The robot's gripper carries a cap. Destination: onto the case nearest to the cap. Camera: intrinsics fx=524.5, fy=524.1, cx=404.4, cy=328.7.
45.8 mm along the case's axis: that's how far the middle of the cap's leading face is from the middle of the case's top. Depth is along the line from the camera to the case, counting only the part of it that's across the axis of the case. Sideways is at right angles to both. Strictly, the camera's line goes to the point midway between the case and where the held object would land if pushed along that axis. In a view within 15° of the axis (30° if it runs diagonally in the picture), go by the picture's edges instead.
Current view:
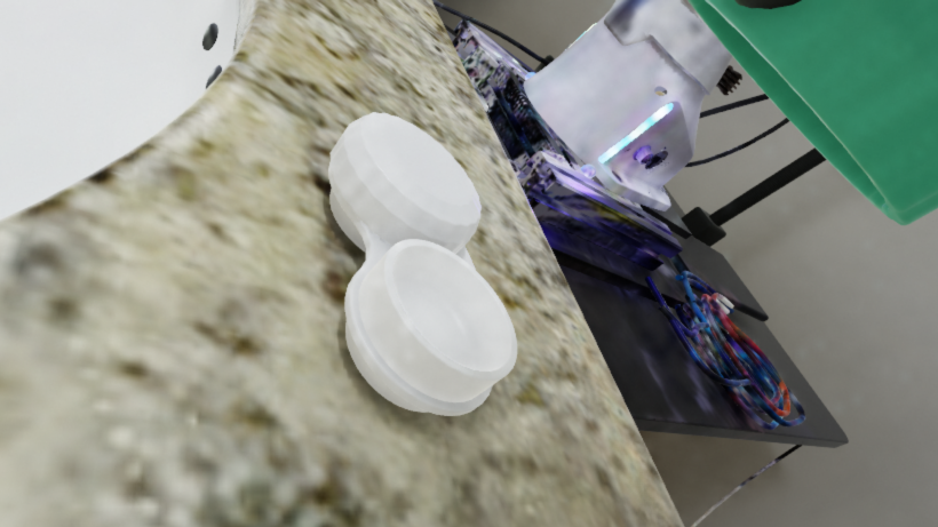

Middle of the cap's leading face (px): [781, 98]
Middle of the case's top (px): [455, 304]
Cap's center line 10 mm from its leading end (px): [902, 4]
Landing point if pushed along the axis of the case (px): [468, 348]
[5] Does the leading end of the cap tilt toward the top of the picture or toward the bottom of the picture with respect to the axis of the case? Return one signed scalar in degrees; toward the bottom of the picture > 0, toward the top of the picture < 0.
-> -1
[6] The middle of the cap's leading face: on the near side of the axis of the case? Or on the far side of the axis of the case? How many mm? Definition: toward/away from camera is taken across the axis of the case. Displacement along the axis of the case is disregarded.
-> 5.4 mm to the near side
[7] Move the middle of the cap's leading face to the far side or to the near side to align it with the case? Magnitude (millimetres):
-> 5.4 mm to the far side
